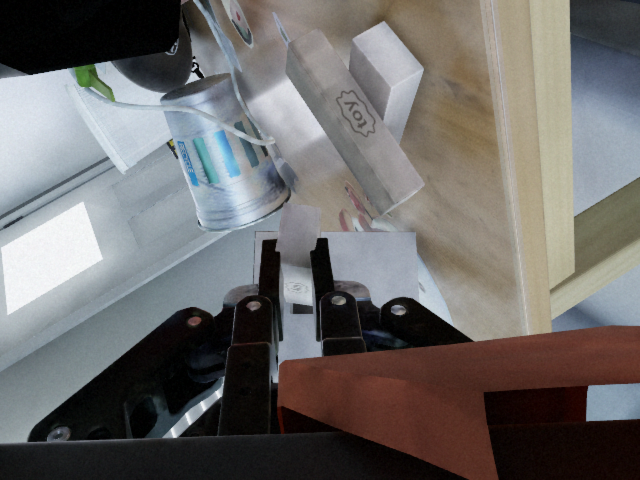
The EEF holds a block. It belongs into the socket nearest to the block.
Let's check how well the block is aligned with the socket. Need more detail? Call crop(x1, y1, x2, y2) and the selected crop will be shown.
crop(230, 190, 380, 340)
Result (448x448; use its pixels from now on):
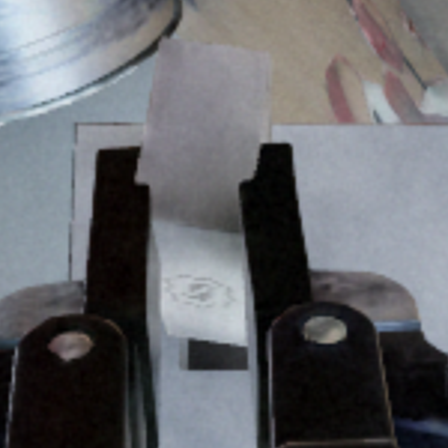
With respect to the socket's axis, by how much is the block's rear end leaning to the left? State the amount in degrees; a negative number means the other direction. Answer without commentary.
0
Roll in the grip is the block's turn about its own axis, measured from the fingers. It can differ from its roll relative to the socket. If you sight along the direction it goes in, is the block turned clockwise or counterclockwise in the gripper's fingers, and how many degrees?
Clockwise, 11 degrees
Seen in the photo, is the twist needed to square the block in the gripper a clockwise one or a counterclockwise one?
It's a counterclockwise twist.
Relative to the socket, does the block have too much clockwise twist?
Yes.
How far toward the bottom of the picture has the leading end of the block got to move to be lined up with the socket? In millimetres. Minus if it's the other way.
+3.1
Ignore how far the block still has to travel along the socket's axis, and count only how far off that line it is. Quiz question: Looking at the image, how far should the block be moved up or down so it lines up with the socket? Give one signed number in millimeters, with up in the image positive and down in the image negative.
-3.1 mm
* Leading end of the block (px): [219, 271]
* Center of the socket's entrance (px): [224, 298]
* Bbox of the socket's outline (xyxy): [178, 228, 268, 370]
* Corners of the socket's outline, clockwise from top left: [181, 228], [268, 228], [268, 370], [178, 370]
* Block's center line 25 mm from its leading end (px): [215, 233]
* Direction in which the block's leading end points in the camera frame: [0.00, 0.31, 0.95]
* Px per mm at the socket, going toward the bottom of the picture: 5.6
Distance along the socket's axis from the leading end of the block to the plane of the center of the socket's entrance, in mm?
Hard to tell from nearly end-on: probably 0 to 20 mm. A side view would help.
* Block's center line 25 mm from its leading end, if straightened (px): [216, 234]
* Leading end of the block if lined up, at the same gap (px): [223, 289]
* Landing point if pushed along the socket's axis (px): [220, 280]
